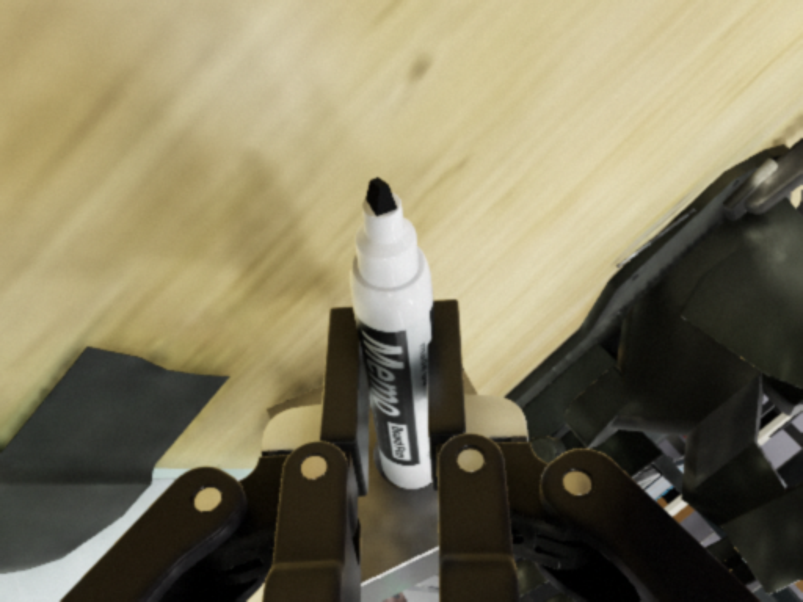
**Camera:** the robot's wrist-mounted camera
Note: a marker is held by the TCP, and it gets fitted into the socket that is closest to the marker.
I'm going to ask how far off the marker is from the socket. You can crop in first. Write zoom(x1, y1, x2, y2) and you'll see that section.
zoom(300, 340, 510, 550)
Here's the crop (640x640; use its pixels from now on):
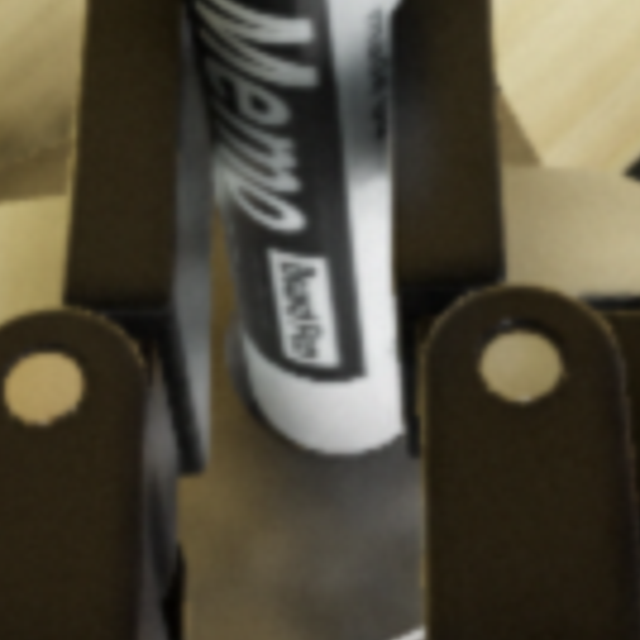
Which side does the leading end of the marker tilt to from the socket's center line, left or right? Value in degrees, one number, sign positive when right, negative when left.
0
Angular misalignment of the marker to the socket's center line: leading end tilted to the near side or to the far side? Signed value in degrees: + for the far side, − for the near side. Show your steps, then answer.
If it were straight, the marker would be seen about 19° from end-on
It's seen about 24° from end-on
Its back end leans 24 - 19 = 5° to the far side, so its leading end points to the near side
Answer: -5
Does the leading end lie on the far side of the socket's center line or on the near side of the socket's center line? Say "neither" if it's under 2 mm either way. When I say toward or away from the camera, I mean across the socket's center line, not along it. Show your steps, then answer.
Leading end at [343, 366], socket at [339, 342]
Gap along the axis ≈ 2.2 mm
Pushed straight in, it lands at [343, 373]
Its miss has a component of 31.4 px to the near side
Scale that way ≈ 9.8 px/mm
Offset = 31.4 / 9.8 = 3.2 mm
Answer: Near side
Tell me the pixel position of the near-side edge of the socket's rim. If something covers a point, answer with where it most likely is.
[350, 454]
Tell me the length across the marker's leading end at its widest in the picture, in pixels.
187
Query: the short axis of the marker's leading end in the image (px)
175
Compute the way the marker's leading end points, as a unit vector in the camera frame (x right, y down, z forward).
[0.06, 0.59, 0.80]
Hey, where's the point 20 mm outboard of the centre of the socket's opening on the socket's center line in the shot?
[331, 268]
